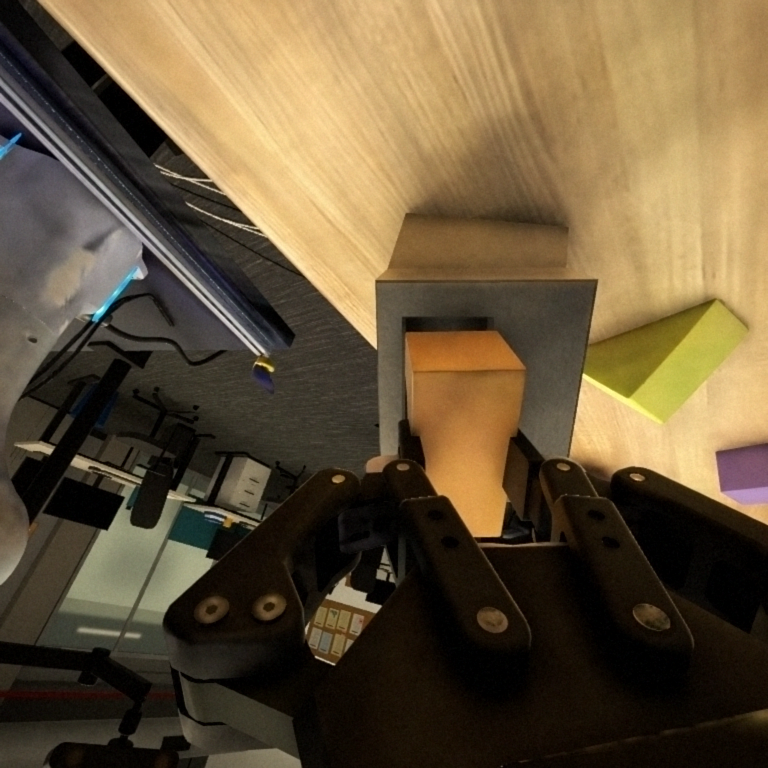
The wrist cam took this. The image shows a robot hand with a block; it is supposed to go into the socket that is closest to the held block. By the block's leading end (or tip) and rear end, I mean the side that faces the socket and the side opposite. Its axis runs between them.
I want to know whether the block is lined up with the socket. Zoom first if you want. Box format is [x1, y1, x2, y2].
[310, 290, 660, 640]
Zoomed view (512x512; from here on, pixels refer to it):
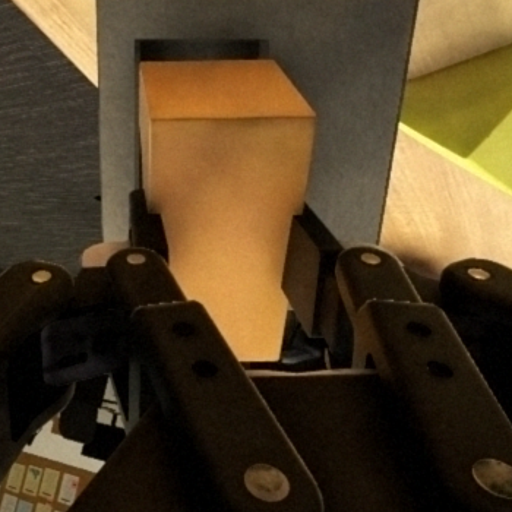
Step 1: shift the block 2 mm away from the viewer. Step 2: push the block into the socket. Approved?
No. That move goes the wrong way. Swing the block's rear end 7 degrees to the left and 6 degrees toward the viewer, pivoting on its leading end. Move the block 2 mm toward the viewer. Then slide it straight in.
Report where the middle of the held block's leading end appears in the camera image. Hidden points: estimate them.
(198, 175)
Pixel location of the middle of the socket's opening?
(196, 160)
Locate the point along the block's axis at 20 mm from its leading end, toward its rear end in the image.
(209, 212)
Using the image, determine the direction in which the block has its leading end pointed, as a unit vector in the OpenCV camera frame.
[-0.02, -0.45, 0.89]
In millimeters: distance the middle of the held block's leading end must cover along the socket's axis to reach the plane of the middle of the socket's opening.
7 mm
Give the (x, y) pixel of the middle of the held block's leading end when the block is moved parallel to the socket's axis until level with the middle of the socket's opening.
(198, 166)
